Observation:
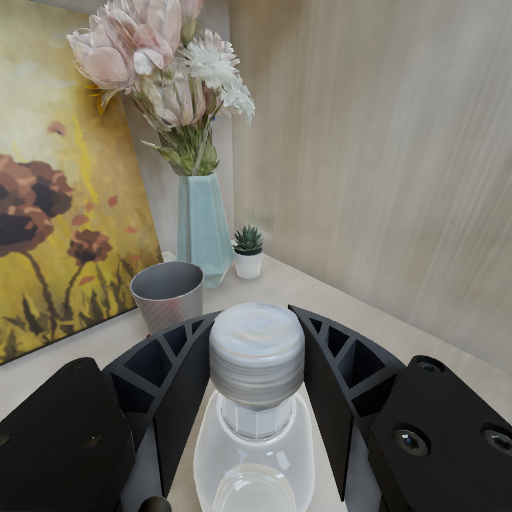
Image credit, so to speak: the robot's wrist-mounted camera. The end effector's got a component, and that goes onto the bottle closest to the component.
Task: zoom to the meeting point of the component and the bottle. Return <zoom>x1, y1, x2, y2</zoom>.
<zoom>170, 300, 320, 450</zoom>
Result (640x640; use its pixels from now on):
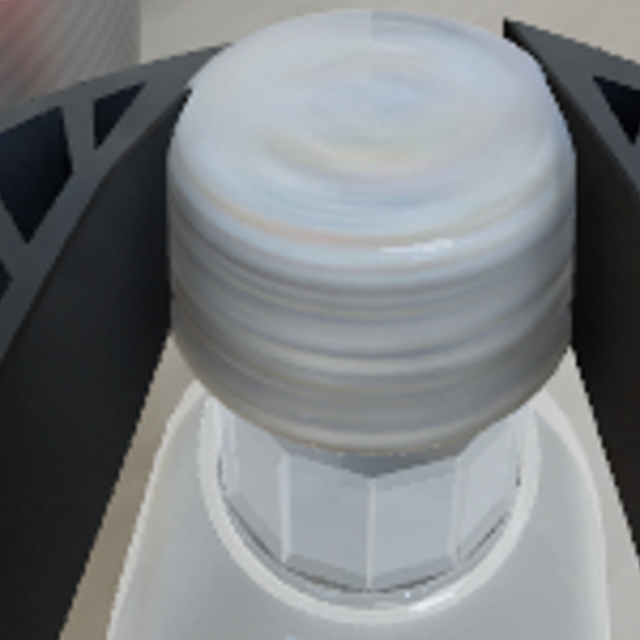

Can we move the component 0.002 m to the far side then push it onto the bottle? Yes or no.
No. Tilt the component's rear end 9° to the near side, pivoting on its lower end. Then make that move, and guide it straight on.

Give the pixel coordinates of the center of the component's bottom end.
[373, 278]

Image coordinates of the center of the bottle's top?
[372, 323]

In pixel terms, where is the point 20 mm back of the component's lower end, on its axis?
[372, 110]

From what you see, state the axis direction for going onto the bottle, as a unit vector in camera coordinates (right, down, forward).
[-0.01, 0.88, 0.47]

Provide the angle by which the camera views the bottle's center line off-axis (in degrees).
36°

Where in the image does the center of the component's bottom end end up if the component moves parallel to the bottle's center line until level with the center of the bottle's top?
[371, 339]

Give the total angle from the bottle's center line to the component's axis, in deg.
9°
